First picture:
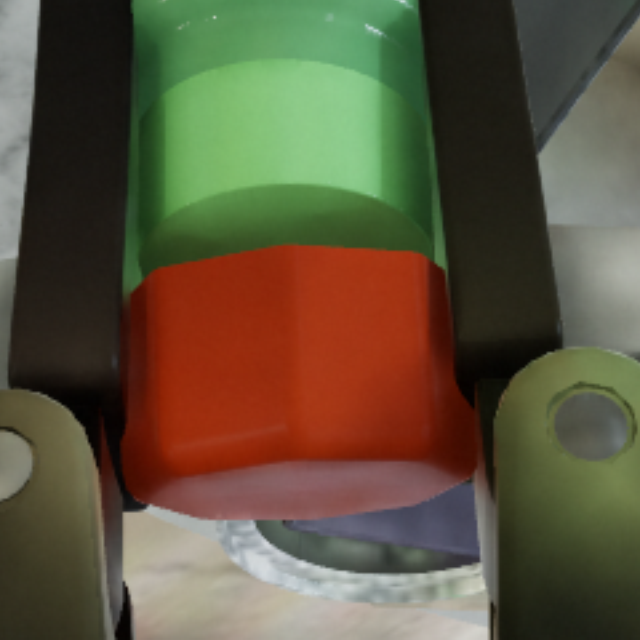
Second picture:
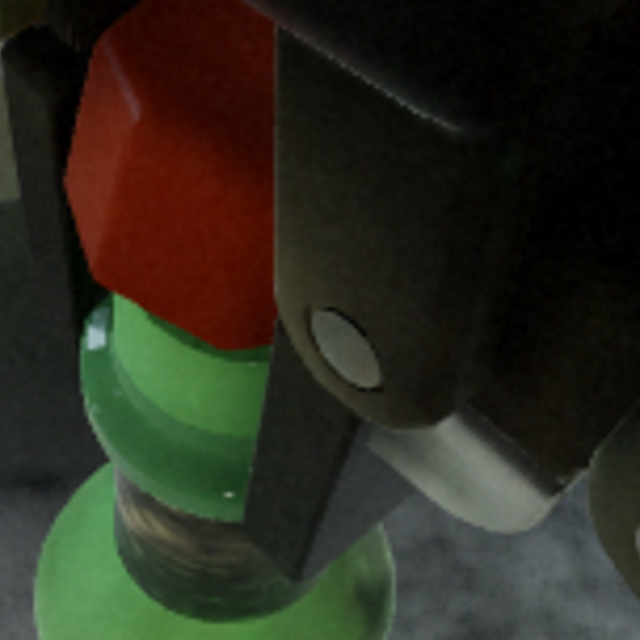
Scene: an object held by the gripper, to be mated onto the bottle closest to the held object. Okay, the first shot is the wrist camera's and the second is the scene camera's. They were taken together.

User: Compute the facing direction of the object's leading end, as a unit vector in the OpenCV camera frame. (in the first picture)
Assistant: [-0.07, -0.88, 0.47]
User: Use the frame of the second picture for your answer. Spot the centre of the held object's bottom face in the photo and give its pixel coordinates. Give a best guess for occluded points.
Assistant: (236, 217)
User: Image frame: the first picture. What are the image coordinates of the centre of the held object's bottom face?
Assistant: (292, 295)
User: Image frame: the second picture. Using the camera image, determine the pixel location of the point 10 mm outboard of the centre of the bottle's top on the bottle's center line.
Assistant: (272, 148)
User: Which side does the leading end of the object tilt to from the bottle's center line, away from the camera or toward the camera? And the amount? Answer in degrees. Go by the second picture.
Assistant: Toward, 12°
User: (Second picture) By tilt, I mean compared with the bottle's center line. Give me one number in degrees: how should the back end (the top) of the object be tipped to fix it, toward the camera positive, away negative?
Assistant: +12°
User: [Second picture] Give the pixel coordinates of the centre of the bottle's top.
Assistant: (263, 234)
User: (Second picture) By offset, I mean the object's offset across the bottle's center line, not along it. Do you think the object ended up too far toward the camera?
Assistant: Yes
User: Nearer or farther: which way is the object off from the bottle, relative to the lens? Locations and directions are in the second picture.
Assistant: Nearer
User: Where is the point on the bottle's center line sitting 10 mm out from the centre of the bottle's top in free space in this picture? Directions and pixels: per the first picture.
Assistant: (288, 394)
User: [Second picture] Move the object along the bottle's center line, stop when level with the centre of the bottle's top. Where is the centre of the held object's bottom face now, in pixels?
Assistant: (234, 247)
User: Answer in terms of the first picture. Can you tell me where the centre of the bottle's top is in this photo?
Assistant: (285, 269)
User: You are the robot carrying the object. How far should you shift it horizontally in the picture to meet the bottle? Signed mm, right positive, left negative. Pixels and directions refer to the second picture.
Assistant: +2.1 mm
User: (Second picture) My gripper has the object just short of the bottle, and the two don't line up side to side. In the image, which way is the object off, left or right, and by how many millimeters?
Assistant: Left, 2.1 mm
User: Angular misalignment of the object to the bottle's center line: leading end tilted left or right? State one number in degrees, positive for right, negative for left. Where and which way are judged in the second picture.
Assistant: -10
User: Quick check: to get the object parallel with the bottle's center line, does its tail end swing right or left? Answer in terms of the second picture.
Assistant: Left
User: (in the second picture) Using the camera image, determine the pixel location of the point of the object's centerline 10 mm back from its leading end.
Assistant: (272, 107)
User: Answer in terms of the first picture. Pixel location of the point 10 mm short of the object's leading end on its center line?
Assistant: (300, 439)
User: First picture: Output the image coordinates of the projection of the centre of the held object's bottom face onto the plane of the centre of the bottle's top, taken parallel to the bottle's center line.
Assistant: (291, 251)
